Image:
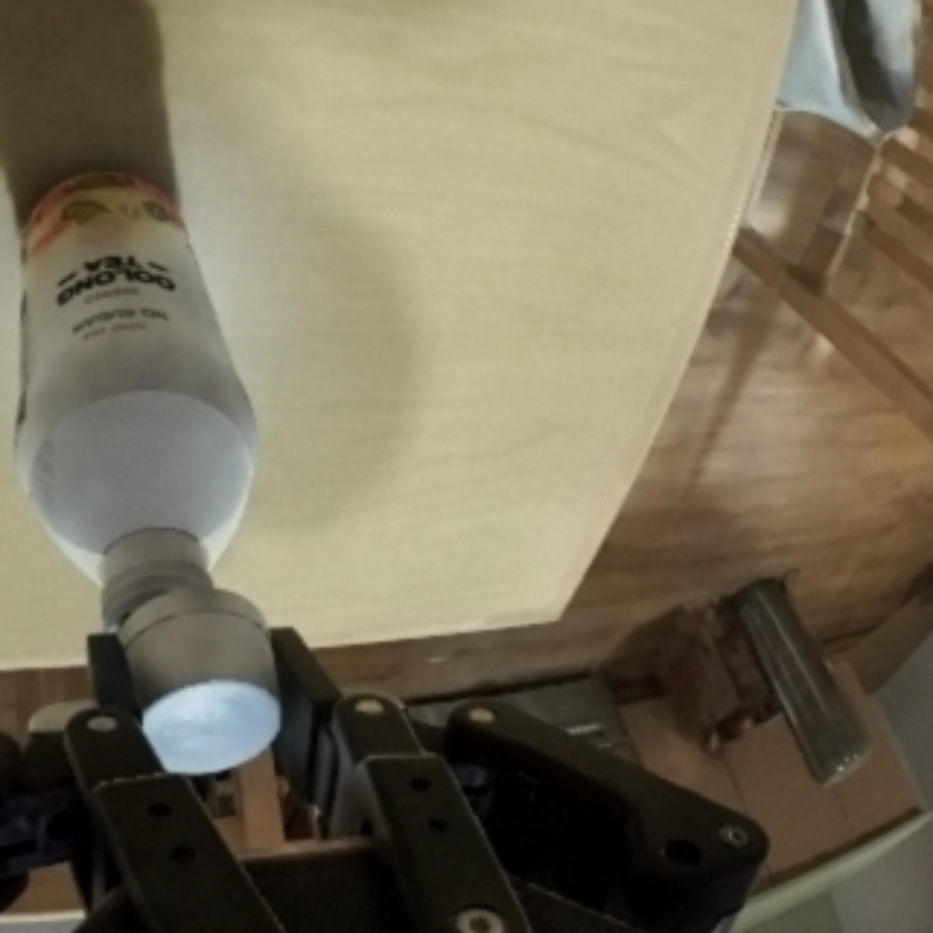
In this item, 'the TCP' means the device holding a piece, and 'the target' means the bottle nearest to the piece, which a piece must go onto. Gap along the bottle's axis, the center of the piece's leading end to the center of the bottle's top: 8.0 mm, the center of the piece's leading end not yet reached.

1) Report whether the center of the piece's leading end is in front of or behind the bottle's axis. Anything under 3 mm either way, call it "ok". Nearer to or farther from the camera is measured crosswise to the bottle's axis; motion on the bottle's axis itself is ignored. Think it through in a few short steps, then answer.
Leading end at (191, 645), bottle at (163, 636)
Gap along the axis ≈ 8.0 mm
Pushed straight on, it lands at (186, 615)
Its miss has a component of 17.6 px toward the viewer
Scale that way ≈ 2.72 px/mm
Offset = 17.6 / 2.72 = 6.5 mm
=> In front
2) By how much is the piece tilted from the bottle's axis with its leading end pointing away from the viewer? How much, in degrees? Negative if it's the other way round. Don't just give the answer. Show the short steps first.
If it were straight, the piece would be seen about 55° from end-on
It's seen about 47° from end-on
Its tail end leans 55 - 47 = 8° toward the viewer, so its leading end points away from the viewer
=> 8
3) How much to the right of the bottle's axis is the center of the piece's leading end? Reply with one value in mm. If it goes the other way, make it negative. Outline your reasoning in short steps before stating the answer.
Leading end at (191, 645), bottle at (163, 636)
Gap along the axis ≈ 8.0 mm
Pushed straight on, it lands at (186, 615)
Its miss has a component of 26.5 px to the right
Scale that way ≈ 4.55 px/mm
Offset = 26.5 / 4.55 = 5.8 mm
=> 5.8
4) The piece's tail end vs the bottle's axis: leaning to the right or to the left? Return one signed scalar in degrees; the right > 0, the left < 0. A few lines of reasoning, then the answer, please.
Leading end at (191, 645)
20 mm back along its center line: (205, 718)
If it were straight, that would be at (203, 727)
The difference has a component of 2.9 px to the right
At about 5.15 px/mm, that's 2.9 / 5.15 = 0.6 mm
Its tail end leans asin(0.6 / 20) = 2° that way, so its leading end points to the left
=> 2
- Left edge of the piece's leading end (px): (114, 657)
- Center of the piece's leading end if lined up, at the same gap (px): (166, 666)
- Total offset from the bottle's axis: 8.7 mm
